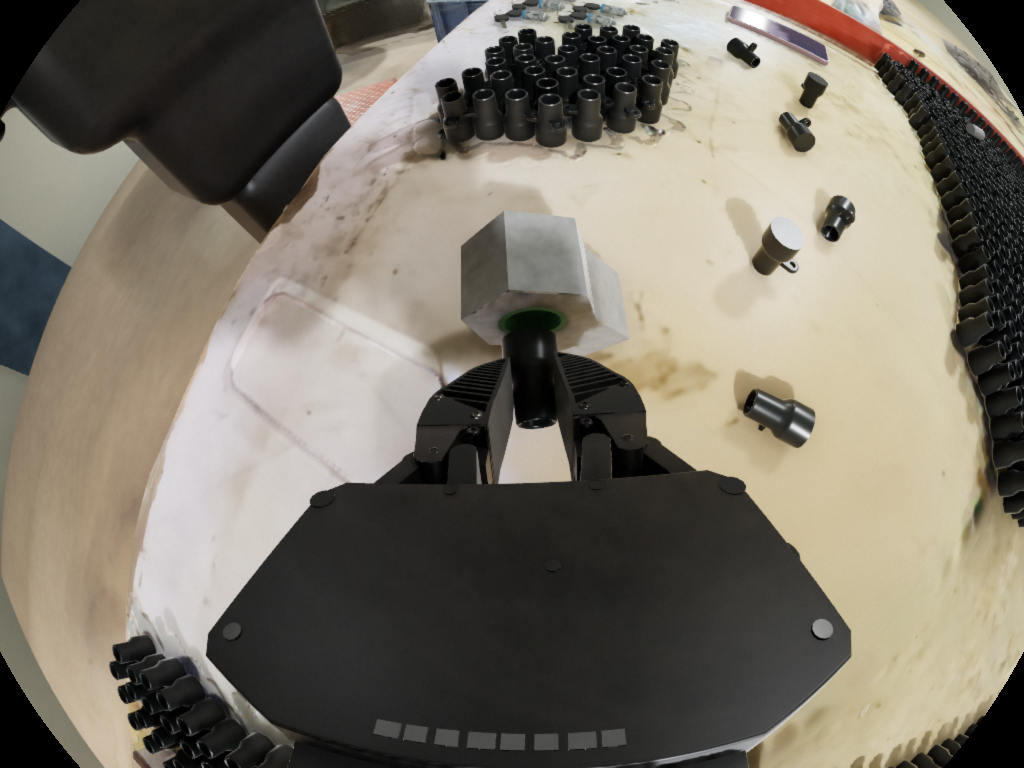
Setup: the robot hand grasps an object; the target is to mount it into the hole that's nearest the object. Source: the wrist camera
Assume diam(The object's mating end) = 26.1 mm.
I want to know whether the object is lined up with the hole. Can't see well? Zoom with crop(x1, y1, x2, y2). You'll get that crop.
crop(460, 280, 640, 460)
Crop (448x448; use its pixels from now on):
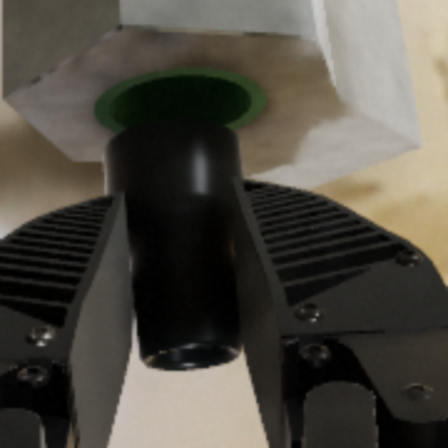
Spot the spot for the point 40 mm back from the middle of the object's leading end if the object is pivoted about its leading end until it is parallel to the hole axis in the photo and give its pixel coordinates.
(186, 356)
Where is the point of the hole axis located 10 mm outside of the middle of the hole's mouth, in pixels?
(184, 156)
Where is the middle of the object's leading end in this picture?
(171, 150)
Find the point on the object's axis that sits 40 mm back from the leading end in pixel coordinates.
(191, 352)
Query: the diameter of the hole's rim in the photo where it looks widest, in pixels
142 px
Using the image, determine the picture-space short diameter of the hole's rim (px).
58 px
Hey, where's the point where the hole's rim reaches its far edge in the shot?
(182, 135)
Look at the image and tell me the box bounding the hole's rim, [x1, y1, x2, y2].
[109, 75, 250, 135]
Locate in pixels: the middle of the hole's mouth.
(180, 107)
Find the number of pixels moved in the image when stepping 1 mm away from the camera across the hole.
2.2
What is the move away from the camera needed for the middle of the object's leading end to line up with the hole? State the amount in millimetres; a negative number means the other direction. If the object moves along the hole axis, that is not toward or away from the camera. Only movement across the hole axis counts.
-6
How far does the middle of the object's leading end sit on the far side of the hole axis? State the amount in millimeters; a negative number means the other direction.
6
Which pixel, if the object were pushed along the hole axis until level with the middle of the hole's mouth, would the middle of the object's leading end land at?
(169, 120)
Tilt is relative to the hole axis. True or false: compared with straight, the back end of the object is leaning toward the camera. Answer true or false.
true
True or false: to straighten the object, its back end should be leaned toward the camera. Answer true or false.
false
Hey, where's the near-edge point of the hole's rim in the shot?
(178, 75)
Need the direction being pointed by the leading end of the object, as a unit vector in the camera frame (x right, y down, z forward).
[-0.07, -0.94, 0.34]
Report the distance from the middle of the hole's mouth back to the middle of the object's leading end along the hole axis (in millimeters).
6 mm
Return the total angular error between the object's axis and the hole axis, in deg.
4 degrees
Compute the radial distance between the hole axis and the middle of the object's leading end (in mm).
6 mm
